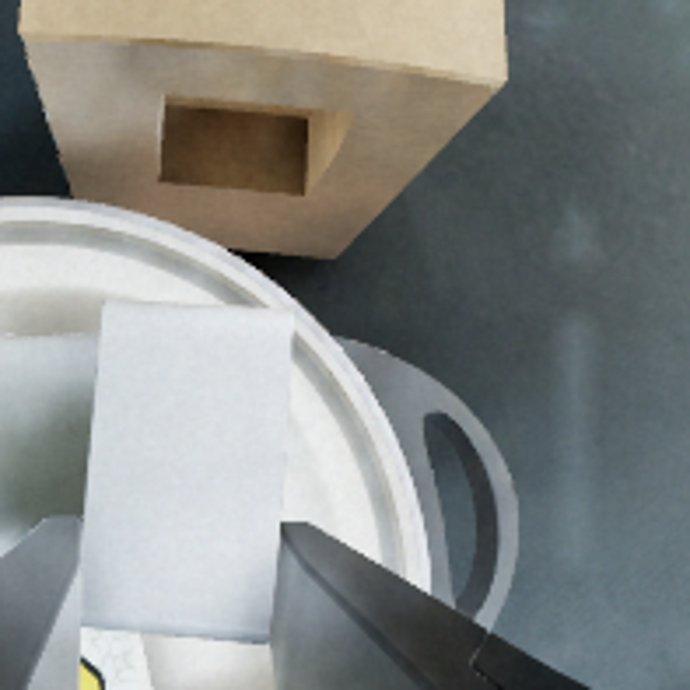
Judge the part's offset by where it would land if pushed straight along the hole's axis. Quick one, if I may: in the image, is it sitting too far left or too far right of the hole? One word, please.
left
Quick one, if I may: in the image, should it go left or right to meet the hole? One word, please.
right
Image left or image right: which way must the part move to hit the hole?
Image right
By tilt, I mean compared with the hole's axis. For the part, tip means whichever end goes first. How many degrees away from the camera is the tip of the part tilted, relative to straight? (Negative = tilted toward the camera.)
6.5°
